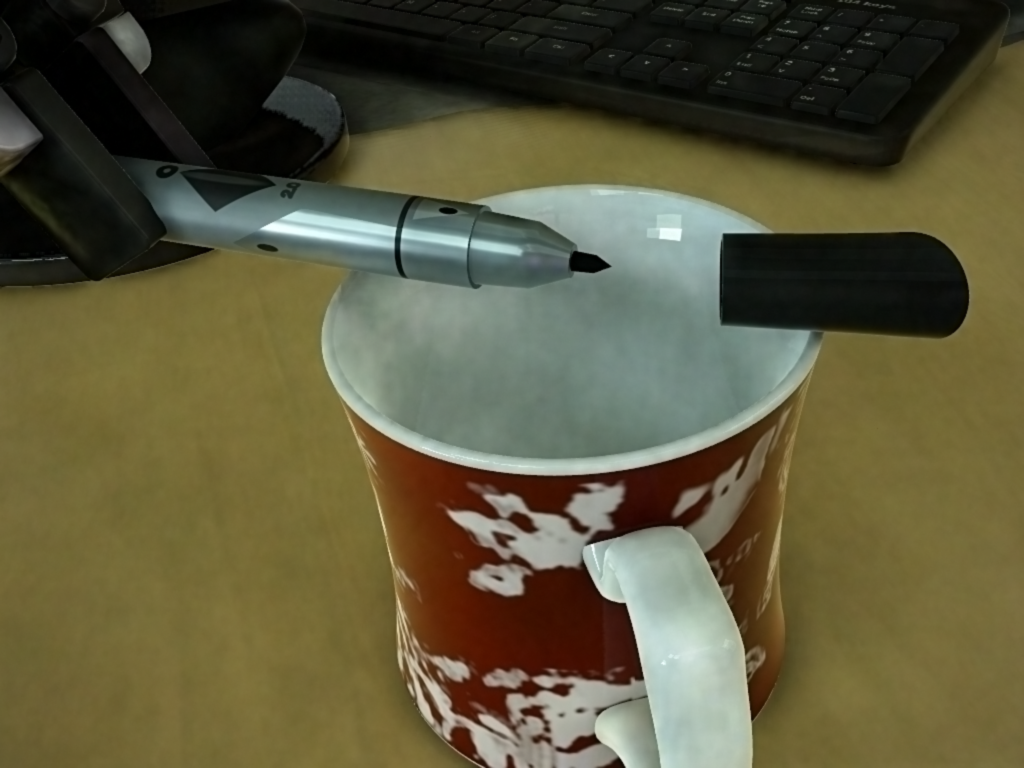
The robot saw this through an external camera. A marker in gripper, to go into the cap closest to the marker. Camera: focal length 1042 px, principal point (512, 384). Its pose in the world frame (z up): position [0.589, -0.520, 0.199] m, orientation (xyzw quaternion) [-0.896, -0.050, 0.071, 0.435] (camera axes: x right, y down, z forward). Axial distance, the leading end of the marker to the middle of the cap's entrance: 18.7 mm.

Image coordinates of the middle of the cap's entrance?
(721, 280)
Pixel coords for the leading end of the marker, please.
(612, 266)
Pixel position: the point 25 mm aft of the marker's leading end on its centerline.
(476, 246)
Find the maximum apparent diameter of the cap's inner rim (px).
81
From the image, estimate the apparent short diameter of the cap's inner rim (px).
2
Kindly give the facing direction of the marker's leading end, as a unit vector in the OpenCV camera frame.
[0.95, 0.17, -0.27]
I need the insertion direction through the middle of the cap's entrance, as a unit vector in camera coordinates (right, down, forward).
[0.98, 0.02, -0.18]
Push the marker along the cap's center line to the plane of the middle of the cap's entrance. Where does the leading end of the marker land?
(721, 266)
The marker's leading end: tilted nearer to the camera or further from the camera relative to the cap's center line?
Nearer
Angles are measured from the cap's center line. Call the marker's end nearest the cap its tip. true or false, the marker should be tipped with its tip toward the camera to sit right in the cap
false
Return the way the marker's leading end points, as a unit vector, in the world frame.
[0.98, -0.17, -0.05]
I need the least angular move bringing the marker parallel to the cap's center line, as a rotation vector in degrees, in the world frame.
[0, -4, 10]
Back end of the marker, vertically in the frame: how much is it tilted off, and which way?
8°, up
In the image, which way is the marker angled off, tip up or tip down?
Tip down
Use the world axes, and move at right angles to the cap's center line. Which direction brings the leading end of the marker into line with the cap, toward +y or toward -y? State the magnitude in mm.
0.1 mm -y
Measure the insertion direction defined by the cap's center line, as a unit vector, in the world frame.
[1.00, 0.00, 0.01]
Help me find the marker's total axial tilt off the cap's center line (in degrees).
10
